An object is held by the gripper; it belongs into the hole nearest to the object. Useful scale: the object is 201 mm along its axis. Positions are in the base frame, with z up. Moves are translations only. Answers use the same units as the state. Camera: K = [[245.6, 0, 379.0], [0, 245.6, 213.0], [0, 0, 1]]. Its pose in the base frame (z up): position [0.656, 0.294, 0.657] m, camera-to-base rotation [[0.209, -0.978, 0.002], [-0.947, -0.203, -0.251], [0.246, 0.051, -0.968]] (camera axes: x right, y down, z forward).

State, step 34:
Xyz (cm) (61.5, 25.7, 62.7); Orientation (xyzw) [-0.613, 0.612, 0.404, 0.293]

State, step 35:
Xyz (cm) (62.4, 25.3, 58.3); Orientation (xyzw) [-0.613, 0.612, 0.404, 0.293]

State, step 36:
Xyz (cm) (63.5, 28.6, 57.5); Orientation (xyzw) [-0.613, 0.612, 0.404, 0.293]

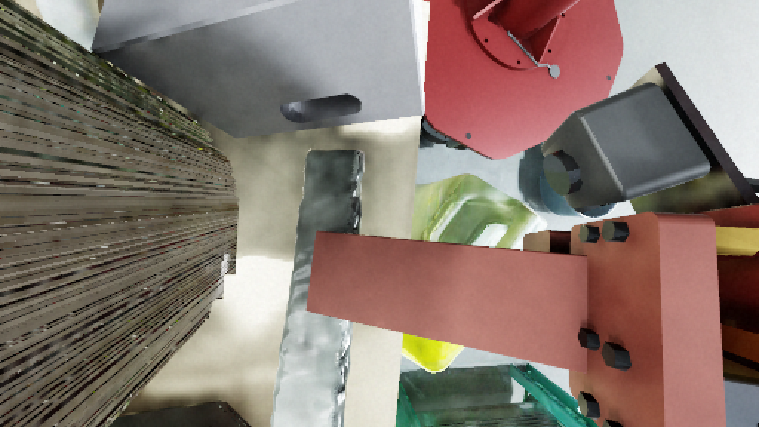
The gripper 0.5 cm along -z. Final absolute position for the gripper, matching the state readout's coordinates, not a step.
(63.5, 28.6, 57.0)
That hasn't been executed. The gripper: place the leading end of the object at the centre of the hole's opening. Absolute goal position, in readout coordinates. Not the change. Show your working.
Now at (63.5, 28.6, 57.5)
Move by (0.6, 0.7, 1.7)
x: 63.5 + 0.6 = 64.1
y: 28.6 + 0.7 = 29.3
z: 57.5 + 1.7 = 59.2
Answer: (64.1, 29.3, 59.2)
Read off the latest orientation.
[-0.613, 0.612, 0.404, 0.293]
